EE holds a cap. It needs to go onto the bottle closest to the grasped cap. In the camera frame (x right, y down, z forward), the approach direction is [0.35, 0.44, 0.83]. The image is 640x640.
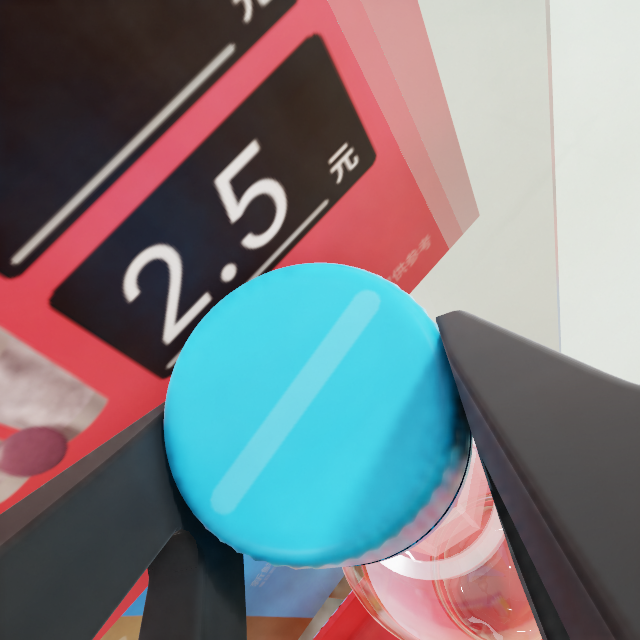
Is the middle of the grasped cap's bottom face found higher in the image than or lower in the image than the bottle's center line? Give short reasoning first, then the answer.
Leading end at [348, 434], bottle at [402, 466]
Gap along the axis ≈ 29.1 mm
Pushed straight on, it lands at [404, 485]
Its miss has a component of 18.6 px toward the bottom of the picture
Scale that way ≈ 6.16 px/mm
Offset = 18.6 / 6.16 = 3.0 mm
Answer: lower
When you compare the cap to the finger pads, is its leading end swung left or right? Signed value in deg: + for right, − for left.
0
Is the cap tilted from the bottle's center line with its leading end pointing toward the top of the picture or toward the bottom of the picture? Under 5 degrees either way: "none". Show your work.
Leading end at [348, 434]
20 mm back along its center line: [298, 399]
If it were straight, that would be at [281, 375]
The difference has a component of 25.4 px toward the bottom of the picture
At about 10.01 px/mm, that's 25.4 / 10.01 = 2.5 mm
Its back end leans asin(2.5 / 20) = 7° that way, so its leading end points toward the top of the picture
Answer: up
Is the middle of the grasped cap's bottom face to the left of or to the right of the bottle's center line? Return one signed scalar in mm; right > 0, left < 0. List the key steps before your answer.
Leading end at [348, 434], bottle at [402, 466]
Gap along the axis ≈ 29.1 mm
Pushed straight on, it lands at [404, 485]
Its miss has a component of 0.8 px right
Scale that way ≈ 6.02 px/mm
Offset = 0.8 / 6.02 = 0.1 mm
Answer: 0.1
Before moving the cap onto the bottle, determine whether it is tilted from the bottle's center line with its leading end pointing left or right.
left
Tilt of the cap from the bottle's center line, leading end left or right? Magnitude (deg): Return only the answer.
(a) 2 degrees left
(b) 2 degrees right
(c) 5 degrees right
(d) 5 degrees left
d
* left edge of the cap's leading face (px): [235, 445]
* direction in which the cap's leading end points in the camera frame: [0.27, 0.33, 0.90]
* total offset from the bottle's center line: 3.0 mm
